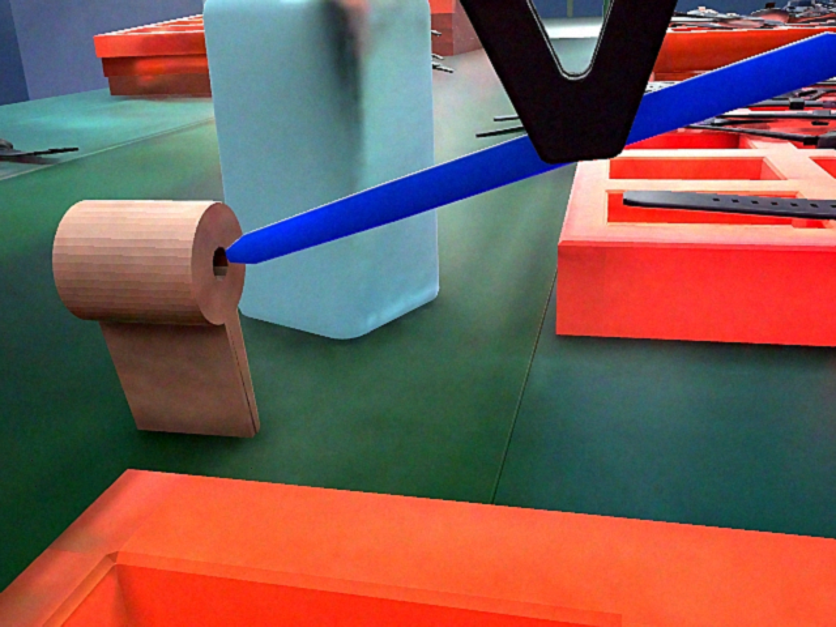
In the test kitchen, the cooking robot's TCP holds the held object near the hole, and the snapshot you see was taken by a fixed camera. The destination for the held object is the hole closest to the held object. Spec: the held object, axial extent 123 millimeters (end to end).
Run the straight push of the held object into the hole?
No. Tilt the held object's back end 17.9 degrees down in the image and 3.6 degrees farther from the camera, pivoting on its leading end. Shift the held object 2 mm down in the image and 2 mm farther from the camera. Then guide it straight in.
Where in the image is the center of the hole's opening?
(220, 263)
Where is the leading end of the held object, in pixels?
(229, 255)
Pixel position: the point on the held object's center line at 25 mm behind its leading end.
(334, 220)
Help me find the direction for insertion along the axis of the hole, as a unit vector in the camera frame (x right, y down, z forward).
[-0.98, -0.04, 0.21]
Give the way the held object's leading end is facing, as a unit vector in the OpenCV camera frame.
[-0.92, 0.27, 0.27]
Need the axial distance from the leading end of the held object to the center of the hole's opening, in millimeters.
3
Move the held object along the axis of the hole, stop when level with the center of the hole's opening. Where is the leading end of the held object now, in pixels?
(216, 255)
